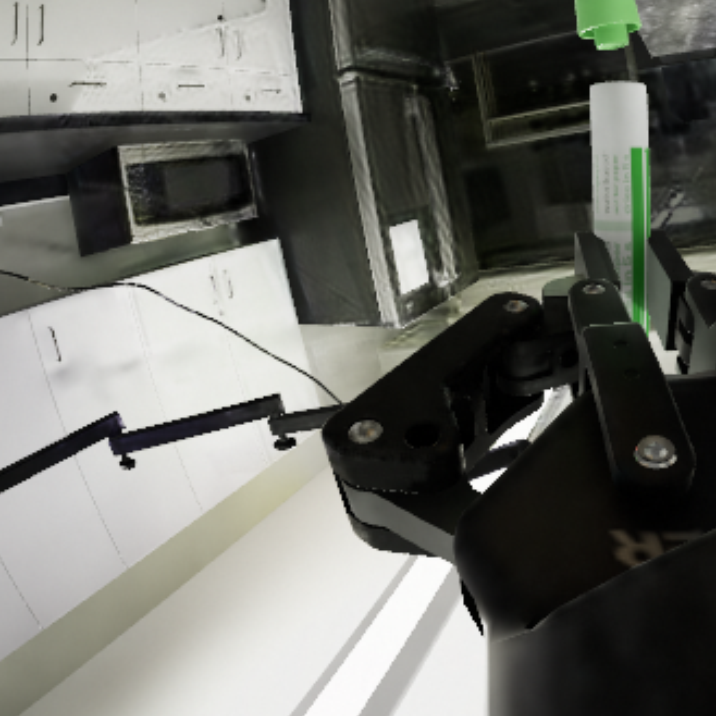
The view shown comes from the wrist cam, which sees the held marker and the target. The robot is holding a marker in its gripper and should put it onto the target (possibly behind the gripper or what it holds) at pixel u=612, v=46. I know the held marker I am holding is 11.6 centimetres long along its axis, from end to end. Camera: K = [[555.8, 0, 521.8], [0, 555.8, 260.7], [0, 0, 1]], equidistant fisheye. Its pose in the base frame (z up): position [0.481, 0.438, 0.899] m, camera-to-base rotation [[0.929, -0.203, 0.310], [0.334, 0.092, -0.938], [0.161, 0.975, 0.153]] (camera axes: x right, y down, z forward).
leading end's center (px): (617, 85)
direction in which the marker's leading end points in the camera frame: [-0.04, -0.99, -0.17]
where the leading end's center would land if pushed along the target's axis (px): (611, 49)
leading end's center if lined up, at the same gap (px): (619, 82)
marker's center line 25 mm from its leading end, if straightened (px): (631, 167)
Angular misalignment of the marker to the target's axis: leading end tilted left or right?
right
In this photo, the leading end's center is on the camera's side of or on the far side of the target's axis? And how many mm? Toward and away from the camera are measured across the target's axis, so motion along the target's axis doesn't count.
Unclear from this view: somewhere between 1.0 mm to the far side and 15.0 mm to the far side. A closer look or another angle would help.
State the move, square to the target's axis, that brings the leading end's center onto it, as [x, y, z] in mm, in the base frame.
[-2.0, 4.4, 0.0]
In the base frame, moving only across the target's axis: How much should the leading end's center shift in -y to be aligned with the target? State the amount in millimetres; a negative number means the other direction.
-4.4
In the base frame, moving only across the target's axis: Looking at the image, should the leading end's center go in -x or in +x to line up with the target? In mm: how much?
2.0 mm -x
